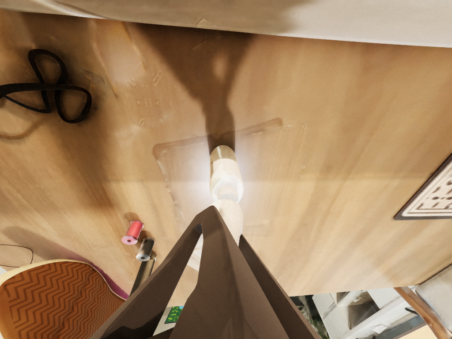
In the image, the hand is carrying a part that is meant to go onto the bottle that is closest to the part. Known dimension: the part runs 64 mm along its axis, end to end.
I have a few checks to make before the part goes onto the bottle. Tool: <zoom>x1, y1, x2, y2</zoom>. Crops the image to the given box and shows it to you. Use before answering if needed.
<zoom>180, 140, 280, 240</zoom>
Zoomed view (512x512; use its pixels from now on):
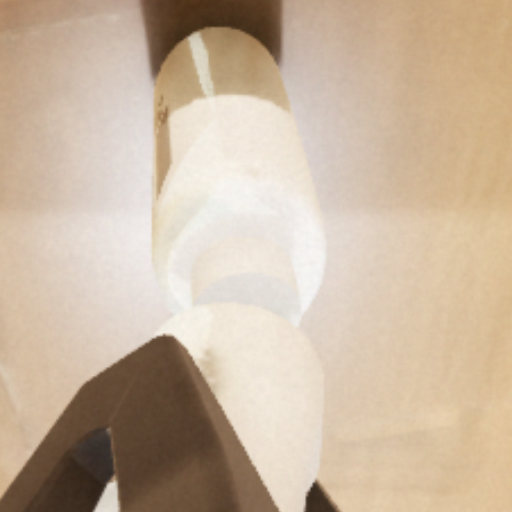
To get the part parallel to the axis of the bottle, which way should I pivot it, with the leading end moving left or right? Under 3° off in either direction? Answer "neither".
Left
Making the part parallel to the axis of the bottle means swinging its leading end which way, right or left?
Left
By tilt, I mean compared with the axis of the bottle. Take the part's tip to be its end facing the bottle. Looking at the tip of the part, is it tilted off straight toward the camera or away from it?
Away
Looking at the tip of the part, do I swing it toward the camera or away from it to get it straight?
Toward
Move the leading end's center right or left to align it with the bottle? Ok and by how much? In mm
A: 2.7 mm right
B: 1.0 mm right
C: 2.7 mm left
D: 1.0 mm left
A
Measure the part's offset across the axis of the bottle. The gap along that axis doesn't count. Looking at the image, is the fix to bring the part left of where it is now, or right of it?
The fix is to bring it right.
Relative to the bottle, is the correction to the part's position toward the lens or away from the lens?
Toward the lens
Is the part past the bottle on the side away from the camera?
Yes
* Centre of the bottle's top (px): (247, 314)
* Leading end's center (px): (233, 371)
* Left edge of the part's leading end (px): (145, 371)
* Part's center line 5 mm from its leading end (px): (230, 399)
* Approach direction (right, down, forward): [-0.08, -0.54, 0.84]
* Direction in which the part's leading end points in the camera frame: [0.10, -0.48, 0.87]
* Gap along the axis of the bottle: 8.7 mm
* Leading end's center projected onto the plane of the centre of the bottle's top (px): (229, 324)
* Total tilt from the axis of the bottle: 10.8°
